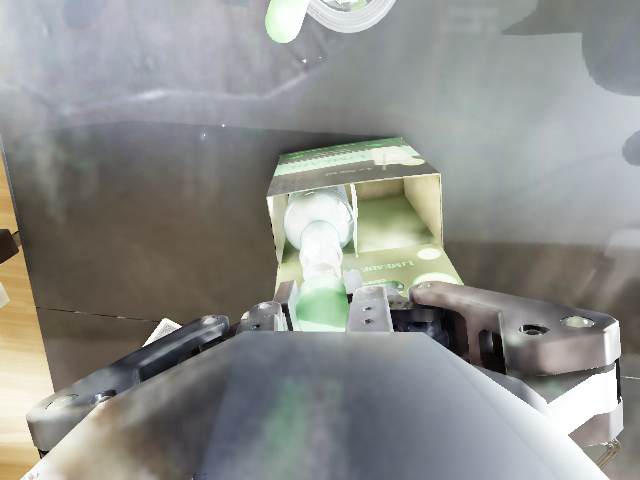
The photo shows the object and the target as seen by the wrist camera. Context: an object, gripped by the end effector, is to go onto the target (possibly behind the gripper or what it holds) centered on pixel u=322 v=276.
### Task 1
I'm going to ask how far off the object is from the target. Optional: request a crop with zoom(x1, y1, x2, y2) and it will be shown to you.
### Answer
zoom(260, 220, 390, 350)
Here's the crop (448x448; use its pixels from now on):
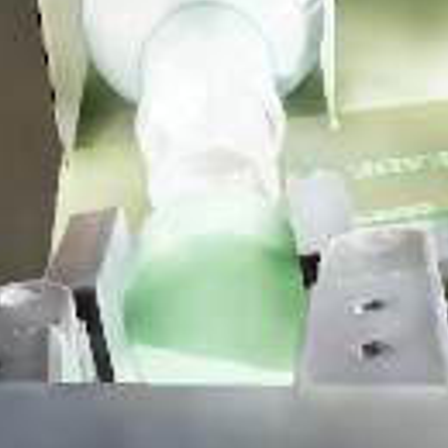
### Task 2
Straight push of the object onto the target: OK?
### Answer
Not yet. Swing the object's rear end 17.7° further from the camera, pivoting on its leading end. Then push it straight on.
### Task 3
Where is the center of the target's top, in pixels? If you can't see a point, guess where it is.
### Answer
[213, 195]
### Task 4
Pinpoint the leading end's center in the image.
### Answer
[217, 269]
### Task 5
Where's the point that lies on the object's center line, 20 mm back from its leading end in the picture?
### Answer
[218, 321]
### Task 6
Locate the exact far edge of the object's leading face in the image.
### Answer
[221, 352]
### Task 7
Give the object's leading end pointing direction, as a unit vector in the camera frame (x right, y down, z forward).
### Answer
[0.00, -0.17, 0.99]
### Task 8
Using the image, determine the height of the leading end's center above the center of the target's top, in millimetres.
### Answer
19.1 mm
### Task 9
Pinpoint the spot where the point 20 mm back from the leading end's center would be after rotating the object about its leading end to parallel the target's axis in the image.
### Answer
[222, 364]
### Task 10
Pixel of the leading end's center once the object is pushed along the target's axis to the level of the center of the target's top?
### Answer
[213, 195]
